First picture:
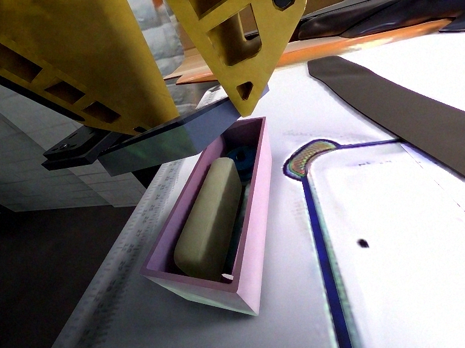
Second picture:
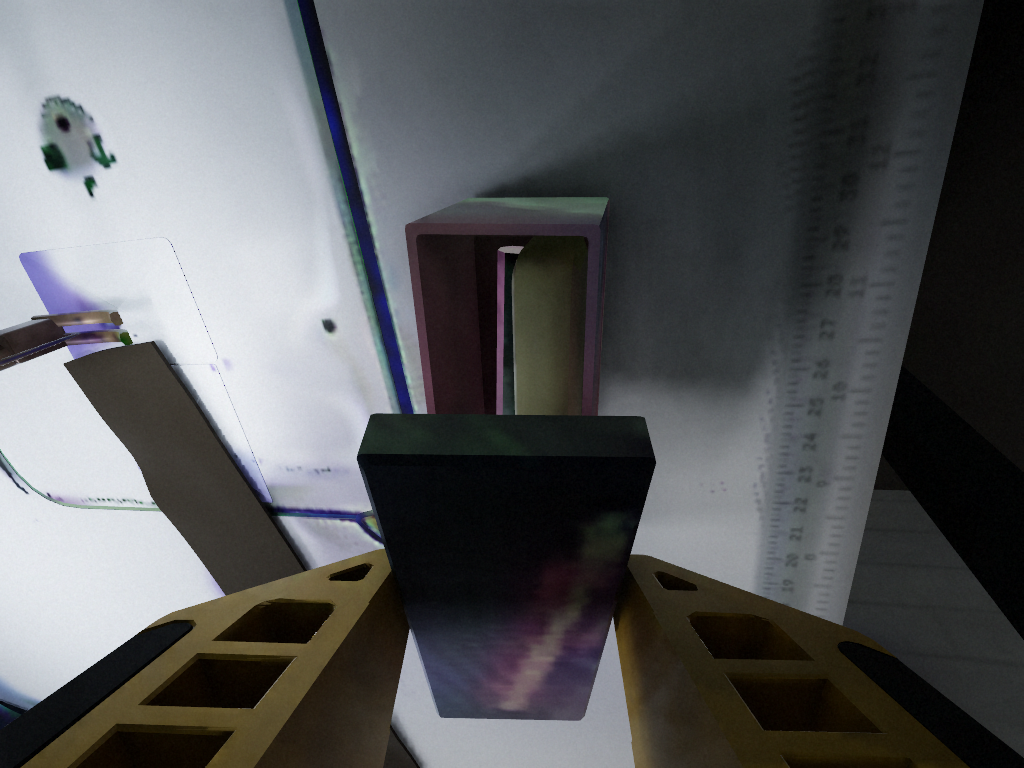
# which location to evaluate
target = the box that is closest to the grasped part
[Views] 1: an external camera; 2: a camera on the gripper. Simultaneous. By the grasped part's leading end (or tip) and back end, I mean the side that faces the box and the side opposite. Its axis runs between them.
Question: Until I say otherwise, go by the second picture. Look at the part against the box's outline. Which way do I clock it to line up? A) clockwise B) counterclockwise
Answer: B
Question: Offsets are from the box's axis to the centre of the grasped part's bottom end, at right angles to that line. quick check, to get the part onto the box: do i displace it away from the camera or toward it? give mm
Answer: toward the camera, 18.5 mm
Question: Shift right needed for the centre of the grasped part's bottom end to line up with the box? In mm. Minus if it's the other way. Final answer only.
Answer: -8.0
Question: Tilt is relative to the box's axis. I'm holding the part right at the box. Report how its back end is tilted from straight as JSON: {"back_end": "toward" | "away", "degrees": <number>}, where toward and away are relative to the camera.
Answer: {"back_end": "away", "degrees": 11}
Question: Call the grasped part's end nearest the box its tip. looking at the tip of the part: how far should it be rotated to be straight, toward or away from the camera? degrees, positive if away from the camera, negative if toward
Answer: +11°
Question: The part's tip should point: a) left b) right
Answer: b
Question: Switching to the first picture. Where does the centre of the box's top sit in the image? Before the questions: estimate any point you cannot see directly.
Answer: [222, 169]
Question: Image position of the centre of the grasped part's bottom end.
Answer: [217, 118]
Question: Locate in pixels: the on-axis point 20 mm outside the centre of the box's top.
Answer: [207, 132]
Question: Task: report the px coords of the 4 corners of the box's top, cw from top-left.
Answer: [217, 123], [265, 116], [235, 290], [139, 271]
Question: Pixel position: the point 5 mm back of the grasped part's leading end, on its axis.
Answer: [213, 108]
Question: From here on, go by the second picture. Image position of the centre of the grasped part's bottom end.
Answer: [509, 593]
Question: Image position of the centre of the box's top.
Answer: [508, 461]
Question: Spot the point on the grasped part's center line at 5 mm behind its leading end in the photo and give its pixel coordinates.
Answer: [509, 619]
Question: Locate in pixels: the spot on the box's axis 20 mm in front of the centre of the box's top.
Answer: [483, 529]
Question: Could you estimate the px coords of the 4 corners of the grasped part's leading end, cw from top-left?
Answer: [368, 413], [647, 416], [581, 686], [440, 683]
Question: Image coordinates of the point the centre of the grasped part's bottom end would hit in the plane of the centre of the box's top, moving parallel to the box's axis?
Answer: [524, 536]
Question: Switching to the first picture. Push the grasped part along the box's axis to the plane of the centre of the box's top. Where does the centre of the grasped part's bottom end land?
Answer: [226, 144]
